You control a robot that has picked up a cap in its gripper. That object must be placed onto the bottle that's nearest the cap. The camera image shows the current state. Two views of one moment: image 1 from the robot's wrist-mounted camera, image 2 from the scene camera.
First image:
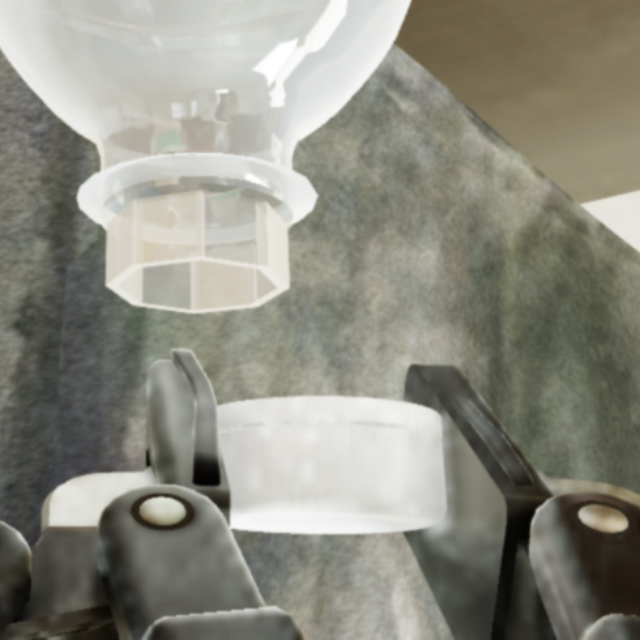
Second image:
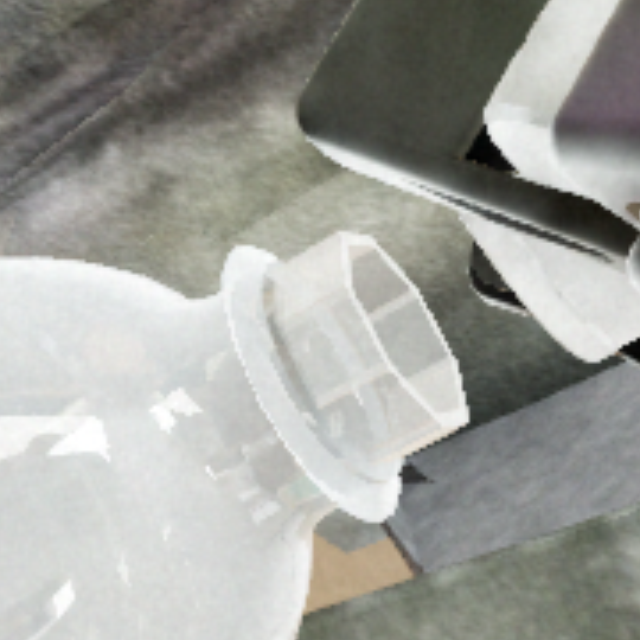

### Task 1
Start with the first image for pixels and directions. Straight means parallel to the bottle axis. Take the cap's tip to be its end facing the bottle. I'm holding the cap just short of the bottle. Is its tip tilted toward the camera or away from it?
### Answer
Toward the camera.
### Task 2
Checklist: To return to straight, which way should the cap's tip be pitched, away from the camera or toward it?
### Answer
The tip should be pitched 3.2° away from the camera.
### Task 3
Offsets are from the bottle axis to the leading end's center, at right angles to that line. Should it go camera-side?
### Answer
No.
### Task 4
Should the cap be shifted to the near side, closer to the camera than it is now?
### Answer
No
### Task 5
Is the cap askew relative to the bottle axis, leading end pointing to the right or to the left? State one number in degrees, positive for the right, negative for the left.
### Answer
+0.4
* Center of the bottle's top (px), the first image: [198, 287]
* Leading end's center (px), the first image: [317, 417]
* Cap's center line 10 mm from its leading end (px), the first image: [320, 504]
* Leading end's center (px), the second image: [500, 222]
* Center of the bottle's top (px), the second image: [403, 325]
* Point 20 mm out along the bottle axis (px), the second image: [571, 231]
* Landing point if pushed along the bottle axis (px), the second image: [345, 311]
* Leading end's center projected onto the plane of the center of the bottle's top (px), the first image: [310, 278]
